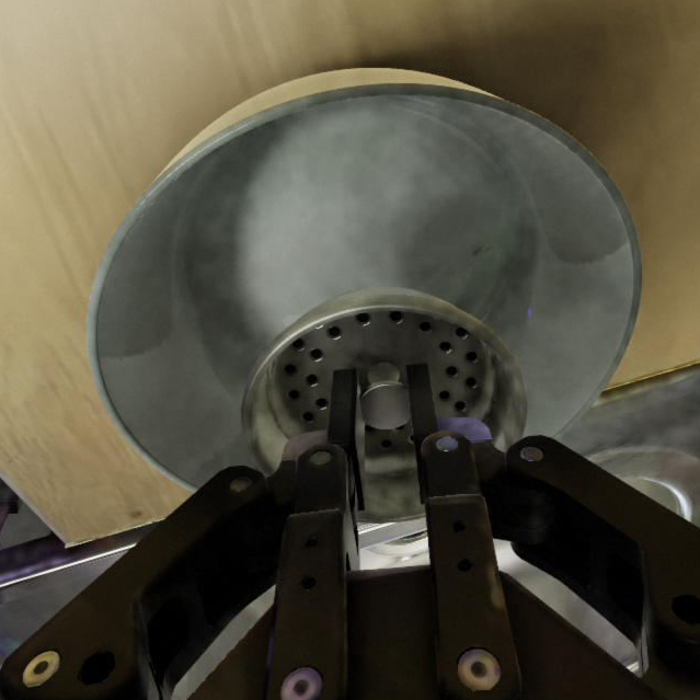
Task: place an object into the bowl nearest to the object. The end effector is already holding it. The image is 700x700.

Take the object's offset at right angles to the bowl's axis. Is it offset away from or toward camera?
Away

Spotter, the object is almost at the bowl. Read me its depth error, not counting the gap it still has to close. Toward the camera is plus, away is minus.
-0.9 mm

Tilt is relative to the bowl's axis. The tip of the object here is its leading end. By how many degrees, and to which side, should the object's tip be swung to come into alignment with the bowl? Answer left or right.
6 degrees, left

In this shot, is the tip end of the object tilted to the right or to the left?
It's tilted to the right.

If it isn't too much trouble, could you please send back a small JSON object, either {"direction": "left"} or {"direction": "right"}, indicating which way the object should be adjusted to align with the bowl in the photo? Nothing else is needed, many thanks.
{"direction": "right"}

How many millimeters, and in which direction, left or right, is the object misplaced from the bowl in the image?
2.2 mm, left

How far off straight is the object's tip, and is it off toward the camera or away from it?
8°, away from the camera

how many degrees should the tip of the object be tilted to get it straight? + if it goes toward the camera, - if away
+8°
